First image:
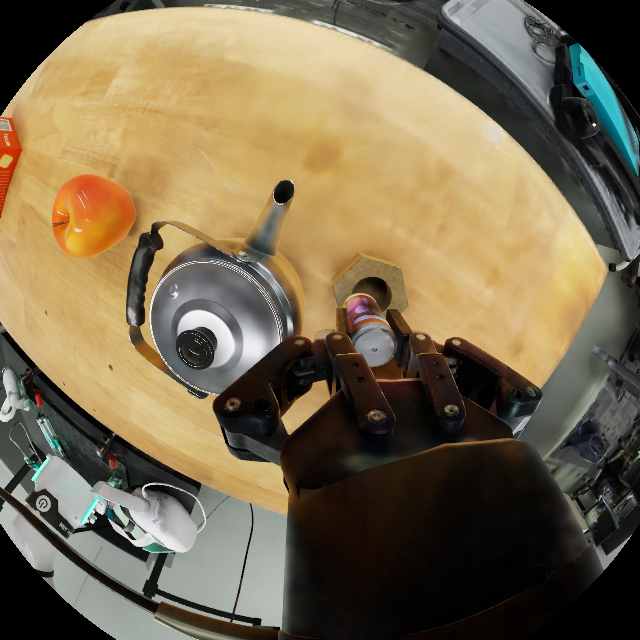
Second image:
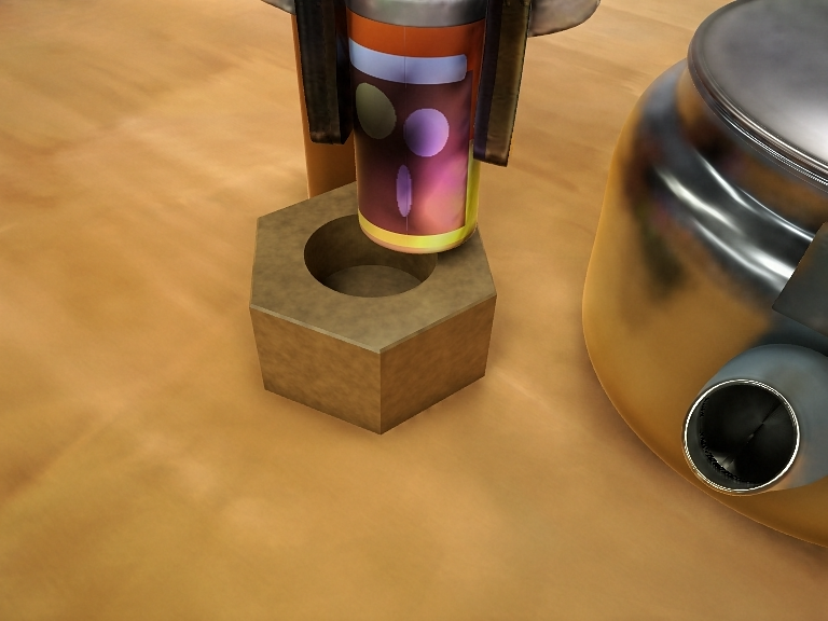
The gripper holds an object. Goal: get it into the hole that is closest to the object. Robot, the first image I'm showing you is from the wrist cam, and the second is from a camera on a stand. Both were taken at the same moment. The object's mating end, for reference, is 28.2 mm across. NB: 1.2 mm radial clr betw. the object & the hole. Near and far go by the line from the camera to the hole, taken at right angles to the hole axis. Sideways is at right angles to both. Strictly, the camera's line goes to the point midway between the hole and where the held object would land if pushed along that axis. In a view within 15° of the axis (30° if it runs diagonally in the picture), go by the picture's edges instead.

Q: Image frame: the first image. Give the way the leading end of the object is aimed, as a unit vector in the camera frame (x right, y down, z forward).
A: [0.02, -0.44, 0.90]

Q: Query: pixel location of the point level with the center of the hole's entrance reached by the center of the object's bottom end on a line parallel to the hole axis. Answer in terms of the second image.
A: (416, 232)

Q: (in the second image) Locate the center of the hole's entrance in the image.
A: (370, 252)

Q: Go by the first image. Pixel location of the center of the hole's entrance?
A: (371, 296)

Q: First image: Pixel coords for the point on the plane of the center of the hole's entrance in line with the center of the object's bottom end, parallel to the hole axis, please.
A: (359, 308)

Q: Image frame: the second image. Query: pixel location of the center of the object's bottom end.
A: (417, 224)

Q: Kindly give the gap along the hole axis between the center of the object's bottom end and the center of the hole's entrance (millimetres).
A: 2.1 mm

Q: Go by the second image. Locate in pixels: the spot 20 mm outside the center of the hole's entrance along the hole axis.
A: (369, 179)

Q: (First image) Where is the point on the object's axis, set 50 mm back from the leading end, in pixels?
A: (369, 344)

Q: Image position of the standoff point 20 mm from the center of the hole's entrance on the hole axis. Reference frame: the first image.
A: (376, 304)

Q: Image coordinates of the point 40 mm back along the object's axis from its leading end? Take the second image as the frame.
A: (424, 54)

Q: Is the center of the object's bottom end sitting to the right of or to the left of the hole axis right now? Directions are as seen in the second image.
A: right

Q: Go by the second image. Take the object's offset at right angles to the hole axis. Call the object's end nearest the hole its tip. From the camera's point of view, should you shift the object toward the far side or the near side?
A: The near side

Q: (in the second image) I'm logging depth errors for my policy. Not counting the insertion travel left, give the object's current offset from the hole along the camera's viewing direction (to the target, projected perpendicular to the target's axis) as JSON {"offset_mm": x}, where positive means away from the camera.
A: {"offset_mm": 7.9}

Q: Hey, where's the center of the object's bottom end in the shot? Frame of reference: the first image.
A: (359, 309)

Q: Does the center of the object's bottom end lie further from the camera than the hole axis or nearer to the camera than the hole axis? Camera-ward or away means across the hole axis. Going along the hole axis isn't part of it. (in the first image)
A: further

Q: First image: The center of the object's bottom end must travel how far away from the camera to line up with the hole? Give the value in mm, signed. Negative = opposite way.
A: -4.5
